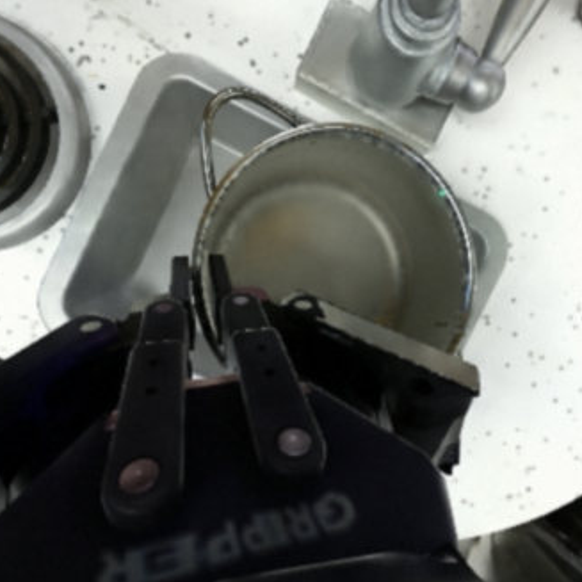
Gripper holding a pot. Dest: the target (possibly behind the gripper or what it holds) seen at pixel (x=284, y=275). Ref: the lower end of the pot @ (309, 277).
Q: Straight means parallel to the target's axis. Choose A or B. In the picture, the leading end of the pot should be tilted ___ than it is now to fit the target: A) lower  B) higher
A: B
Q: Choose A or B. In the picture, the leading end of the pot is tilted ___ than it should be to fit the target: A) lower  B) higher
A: A
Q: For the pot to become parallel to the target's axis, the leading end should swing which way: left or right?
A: right
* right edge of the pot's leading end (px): (389, 277)
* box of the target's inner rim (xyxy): [56, 69, 494, 457]
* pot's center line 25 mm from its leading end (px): (322, 276)
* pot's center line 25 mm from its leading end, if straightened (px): (313, 279)
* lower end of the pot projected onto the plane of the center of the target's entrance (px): (307, 276)
